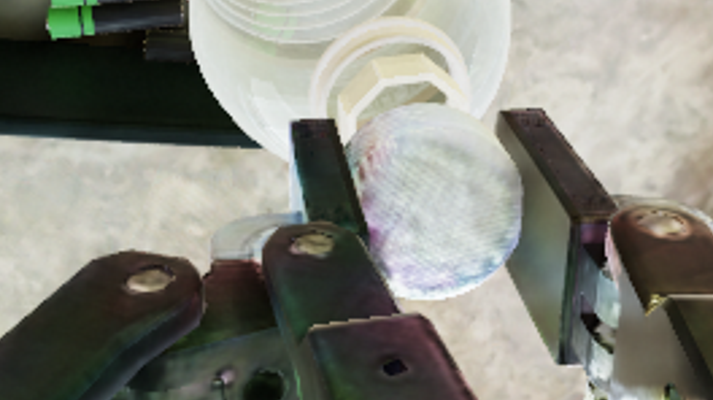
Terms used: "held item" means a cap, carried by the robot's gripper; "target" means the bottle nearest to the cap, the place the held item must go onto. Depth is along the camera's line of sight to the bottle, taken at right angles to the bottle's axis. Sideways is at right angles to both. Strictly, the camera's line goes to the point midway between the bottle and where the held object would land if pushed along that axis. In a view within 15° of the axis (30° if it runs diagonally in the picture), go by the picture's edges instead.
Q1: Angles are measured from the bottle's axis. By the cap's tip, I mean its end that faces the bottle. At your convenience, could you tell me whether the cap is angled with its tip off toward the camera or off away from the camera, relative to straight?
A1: Away
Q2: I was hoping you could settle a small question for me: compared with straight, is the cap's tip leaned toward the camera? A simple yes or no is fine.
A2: No
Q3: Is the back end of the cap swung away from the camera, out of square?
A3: No
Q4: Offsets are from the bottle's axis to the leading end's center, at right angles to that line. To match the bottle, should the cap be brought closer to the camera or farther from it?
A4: Farther
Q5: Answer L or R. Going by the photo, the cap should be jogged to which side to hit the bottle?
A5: R
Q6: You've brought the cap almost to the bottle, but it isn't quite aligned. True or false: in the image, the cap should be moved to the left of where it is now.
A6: False
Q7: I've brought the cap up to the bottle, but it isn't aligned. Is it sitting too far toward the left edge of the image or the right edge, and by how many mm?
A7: The left edge, 2 mm
